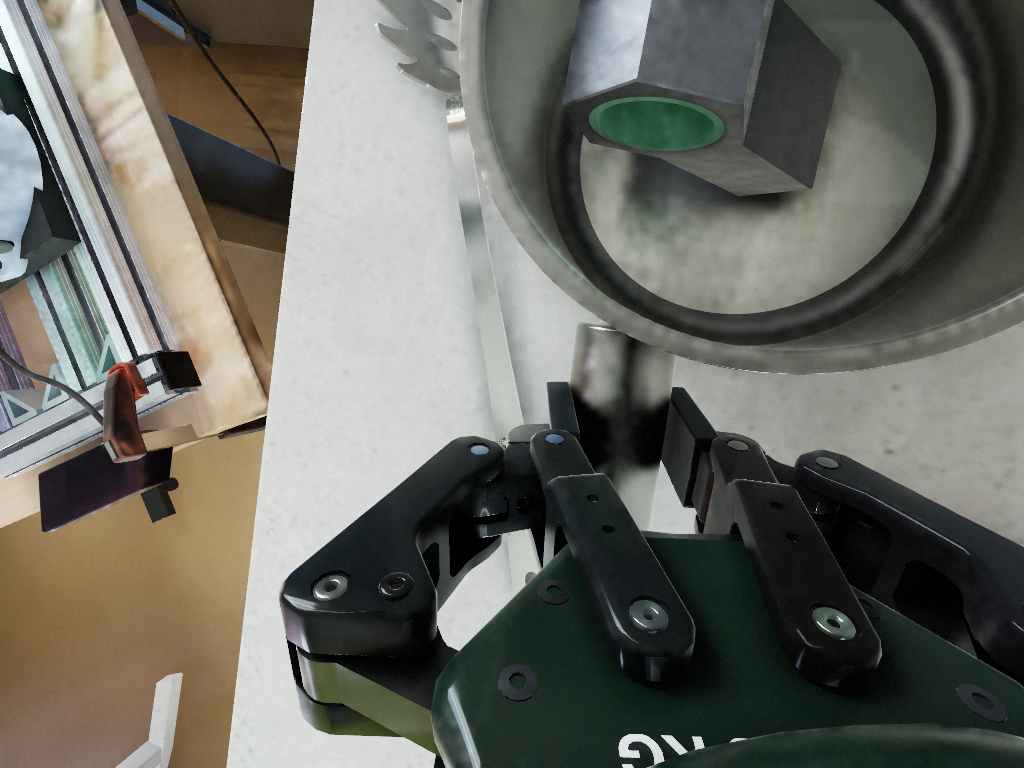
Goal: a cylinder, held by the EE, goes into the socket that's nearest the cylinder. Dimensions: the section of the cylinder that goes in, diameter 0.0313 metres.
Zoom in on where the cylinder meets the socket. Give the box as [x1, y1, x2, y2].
[420, 90, 970, 640]
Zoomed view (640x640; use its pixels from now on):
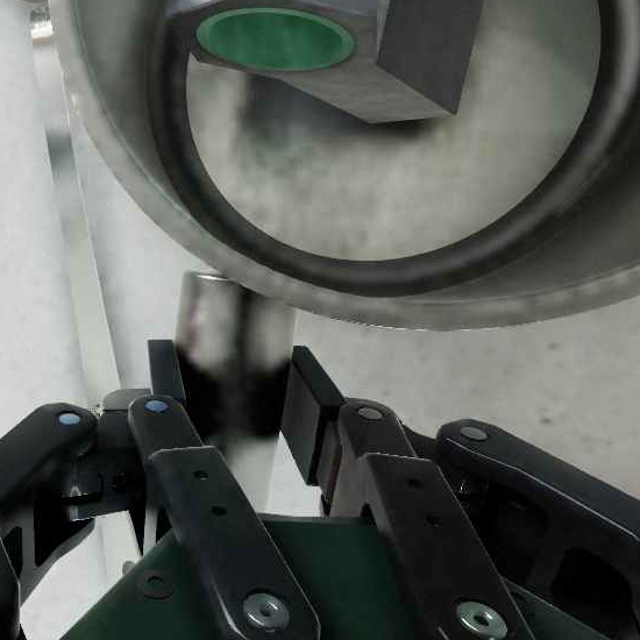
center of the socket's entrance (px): [272, 43]
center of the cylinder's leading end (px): [242, 274]
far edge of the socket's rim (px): [268, 67]
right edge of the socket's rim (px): [342, 49]
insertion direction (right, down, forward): [0.17, -0.98, -0.13]
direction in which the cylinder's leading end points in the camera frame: [0.10, -0.98, -0.18]
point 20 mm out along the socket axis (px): [257, 120]
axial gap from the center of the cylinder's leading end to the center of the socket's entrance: 61.0 mm
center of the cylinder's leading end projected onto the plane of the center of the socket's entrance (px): [290, 32]
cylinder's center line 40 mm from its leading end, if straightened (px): [213, 420]
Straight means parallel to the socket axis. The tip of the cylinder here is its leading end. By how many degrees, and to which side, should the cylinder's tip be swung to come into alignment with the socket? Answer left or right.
3 degrees, right
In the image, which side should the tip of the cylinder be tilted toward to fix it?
Right
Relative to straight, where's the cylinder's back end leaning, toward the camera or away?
It's leaning away from the camera.
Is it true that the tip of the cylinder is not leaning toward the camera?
No
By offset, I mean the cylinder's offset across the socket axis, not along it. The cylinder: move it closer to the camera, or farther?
Farther
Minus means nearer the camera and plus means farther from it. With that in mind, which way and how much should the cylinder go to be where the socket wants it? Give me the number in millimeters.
+7.5 mm
